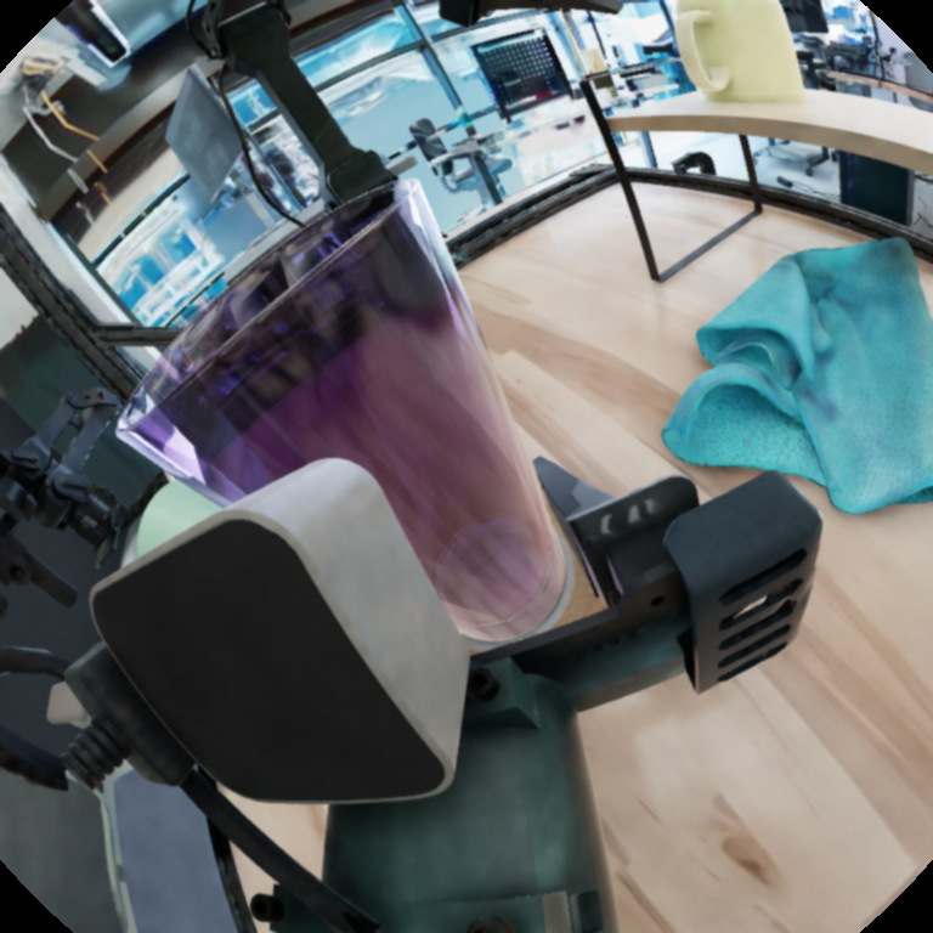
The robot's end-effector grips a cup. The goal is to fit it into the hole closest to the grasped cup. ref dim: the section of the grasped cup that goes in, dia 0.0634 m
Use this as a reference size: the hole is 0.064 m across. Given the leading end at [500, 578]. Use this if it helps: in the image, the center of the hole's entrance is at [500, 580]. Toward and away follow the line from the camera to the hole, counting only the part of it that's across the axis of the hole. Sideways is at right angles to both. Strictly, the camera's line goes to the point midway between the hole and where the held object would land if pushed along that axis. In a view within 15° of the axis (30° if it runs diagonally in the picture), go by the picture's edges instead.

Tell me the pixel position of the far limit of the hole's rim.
[465, 542]
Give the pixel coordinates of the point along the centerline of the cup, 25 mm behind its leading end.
[479, 554]
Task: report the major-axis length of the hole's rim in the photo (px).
132 px
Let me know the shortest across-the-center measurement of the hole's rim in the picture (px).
112 px
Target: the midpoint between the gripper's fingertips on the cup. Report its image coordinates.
[452, 506]
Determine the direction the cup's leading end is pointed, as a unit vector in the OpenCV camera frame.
[0.42, 0.59, 0.68]
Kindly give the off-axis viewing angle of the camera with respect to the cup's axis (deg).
32°
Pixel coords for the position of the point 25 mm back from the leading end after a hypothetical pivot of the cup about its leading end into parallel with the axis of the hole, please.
[479, 555]
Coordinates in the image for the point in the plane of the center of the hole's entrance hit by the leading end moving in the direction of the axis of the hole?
[506, 583]
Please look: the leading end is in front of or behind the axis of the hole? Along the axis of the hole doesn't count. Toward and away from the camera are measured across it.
In front
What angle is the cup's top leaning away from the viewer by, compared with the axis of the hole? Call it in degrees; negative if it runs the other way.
0
